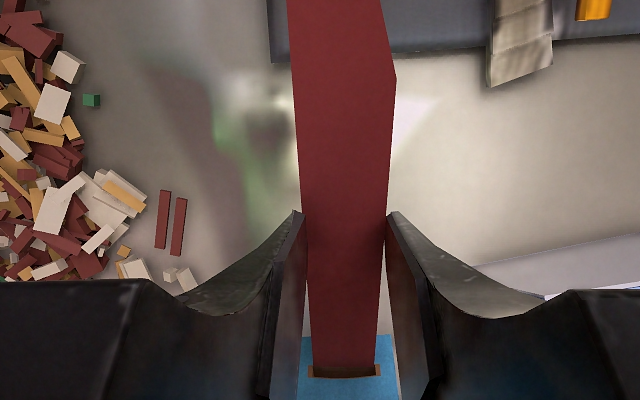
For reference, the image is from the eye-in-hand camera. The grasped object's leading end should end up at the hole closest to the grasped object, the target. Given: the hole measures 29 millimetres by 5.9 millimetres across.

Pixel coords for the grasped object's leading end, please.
[343, 363]
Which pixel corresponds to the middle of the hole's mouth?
[343, 371]
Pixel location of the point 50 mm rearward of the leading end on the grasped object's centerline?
[342, 286]
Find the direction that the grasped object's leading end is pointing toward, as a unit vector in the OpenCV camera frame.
[0.04, 0.81, 0.59]
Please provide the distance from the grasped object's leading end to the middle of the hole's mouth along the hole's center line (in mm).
4 mm
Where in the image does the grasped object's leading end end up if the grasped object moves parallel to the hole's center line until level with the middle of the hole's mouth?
[343, 367]
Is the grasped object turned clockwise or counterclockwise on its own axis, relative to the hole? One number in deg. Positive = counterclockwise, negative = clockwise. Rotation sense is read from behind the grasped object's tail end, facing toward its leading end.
-1
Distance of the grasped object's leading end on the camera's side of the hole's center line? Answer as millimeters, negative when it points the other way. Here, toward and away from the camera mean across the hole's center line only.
-2
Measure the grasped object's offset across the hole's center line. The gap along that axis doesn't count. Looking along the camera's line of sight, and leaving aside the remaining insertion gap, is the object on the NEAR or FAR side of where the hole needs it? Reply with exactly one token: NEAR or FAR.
FAR
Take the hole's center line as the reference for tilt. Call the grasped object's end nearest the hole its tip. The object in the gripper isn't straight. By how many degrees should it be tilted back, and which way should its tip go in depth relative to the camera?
7°, tip away from the camera
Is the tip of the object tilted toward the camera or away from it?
toward
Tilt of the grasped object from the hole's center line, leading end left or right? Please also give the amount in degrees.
left, 1°
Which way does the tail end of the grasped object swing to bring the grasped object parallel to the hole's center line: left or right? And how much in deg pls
left, 1°
